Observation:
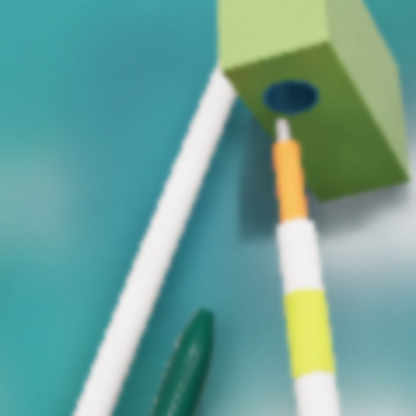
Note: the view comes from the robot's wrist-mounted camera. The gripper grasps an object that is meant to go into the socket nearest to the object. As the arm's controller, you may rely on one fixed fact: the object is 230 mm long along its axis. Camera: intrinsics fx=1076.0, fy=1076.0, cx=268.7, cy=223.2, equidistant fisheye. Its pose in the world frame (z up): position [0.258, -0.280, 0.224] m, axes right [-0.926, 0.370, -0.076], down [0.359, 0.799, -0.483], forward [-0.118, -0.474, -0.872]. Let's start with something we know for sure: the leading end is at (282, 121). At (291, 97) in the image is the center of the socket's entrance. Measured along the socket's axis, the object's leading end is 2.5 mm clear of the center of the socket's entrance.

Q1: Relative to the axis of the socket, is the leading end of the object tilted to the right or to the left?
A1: Left
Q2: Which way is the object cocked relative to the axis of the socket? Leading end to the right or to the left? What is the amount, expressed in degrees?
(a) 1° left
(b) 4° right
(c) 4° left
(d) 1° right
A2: c
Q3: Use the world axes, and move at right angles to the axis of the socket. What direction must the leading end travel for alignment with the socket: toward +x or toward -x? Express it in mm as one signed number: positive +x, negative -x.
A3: -2.1
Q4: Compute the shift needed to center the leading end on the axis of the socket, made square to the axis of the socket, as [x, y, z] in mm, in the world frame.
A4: [-2.1, 0.8, 5.1]
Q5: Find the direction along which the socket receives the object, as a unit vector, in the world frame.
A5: [-0.34, -0.94, 0.00]
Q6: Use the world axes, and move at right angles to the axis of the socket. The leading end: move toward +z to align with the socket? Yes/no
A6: Yes
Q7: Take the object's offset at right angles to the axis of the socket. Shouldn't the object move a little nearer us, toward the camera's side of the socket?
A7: Yes
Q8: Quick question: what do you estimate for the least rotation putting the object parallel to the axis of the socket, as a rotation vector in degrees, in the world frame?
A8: [0, 0, -4]
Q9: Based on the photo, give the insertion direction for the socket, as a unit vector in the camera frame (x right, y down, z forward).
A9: [-0.03, -0.87, 0.49]
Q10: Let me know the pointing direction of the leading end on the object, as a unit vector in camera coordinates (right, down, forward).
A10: [-0.10, -0.87, 0.48]
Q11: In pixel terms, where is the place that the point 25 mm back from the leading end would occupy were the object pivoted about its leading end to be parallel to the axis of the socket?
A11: (287, 226)
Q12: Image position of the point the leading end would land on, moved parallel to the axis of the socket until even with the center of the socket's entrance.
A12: (281, 112)
